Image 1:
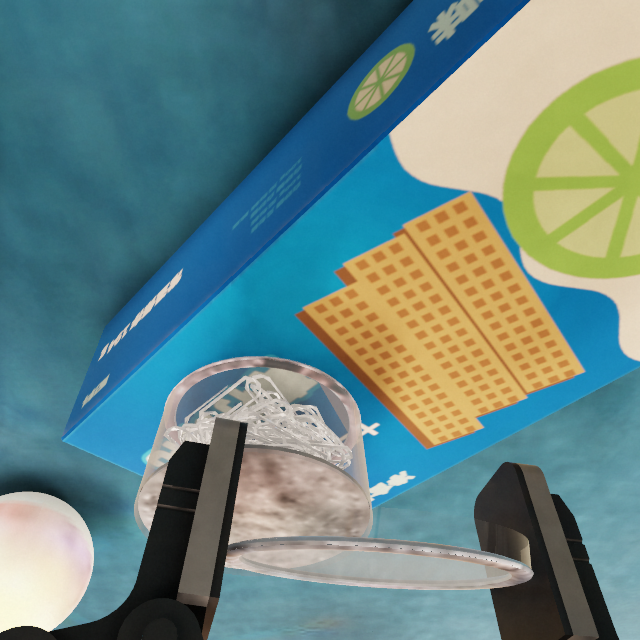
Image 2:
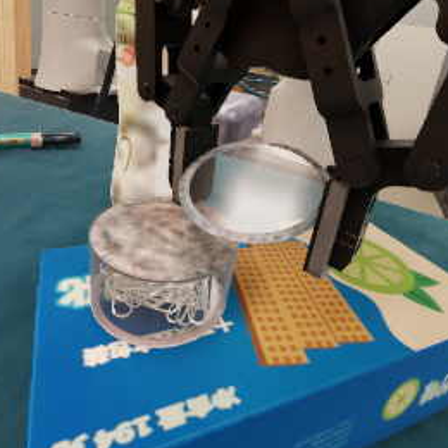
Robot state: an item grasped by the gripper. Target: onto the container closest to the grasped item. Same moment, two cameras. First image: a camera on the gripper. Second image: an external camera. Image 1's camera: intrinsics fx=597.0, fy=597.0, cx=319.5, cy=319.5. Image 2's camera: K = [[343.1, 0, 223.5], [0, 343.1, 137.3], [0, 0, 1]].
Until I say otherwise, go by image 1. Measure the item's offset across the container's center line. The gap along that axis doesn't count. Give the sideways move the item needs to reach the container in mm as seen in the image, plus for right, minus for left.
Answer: -26.4 mm

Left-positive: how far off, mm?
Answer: -26.4 mm

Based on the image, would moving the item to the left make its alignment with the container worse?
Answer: No

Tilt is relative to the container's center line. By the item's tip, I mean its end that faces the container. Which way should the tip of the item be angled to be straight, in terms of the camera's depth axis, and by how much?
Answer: Away from the camera, 19°

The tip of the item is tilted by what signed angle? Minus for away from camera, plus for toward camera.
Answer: +19°

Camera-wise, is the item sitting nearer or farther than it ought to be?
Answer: nearer

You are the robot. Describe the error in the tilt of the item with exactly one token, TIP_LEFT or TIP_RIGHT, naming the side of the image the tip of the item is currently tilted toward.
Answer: TIP_RIGHT

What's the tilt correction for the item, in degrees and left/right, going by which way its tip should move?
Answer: 4° left

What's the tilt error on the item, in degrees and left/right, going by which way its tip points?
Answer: 4° right
